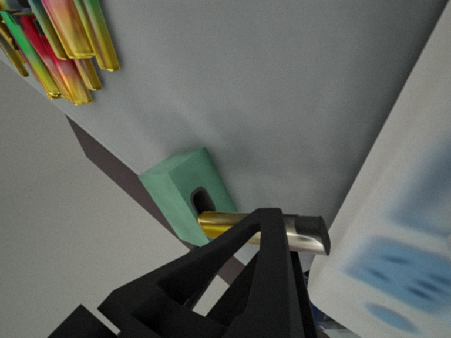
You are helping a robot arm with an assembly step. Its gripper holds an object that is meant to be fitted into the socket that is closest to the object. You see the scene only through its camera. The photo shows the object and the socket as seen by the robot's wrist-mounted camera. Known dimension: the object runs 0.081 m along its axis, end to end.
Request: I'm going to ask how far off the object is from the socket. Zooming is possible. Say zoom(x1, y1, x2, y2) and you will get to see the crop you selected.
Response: zoom(160, 170, 270, 280)
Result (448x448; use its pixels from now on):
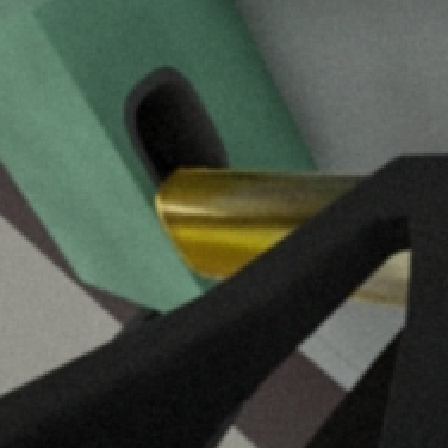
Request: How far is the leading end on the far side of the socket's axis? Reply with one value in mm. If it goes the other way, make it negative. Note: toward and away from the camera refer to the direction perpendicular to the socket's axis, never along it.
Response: -0.6
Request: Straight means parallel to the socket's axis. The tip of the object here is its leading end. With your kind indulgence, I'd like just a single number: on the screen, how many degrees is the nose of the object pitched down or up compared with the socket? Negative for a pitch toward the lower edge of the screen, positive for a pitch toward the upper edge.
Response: -5°
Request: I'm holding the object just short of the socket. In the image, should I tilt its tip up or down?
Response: Up
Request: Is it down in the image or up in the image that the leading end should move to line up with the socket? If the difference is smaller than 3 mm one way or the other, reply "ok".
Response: Up
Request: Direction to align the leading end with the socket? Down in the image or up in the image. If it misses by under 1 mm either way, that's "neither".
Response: Up
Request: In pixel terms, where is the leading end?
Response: (185, 222)
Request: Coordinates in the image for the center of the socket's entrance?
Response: (180, 144)
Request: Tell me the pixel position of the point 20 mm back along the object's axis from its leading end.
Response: (268, 230)
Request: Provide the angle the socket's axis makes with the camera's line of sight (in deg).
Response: 38 degrees
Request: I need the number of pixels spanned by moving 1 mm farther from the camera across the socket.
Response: 4.1
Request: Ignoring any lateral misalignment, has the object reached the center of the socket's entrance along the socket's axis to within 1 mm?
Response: No
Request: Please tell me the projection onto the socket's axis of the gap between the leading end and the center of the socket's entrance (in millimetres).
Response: 6.8 mm
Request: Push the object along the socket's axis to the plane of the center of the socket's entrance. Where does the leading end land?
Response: (162, 217)
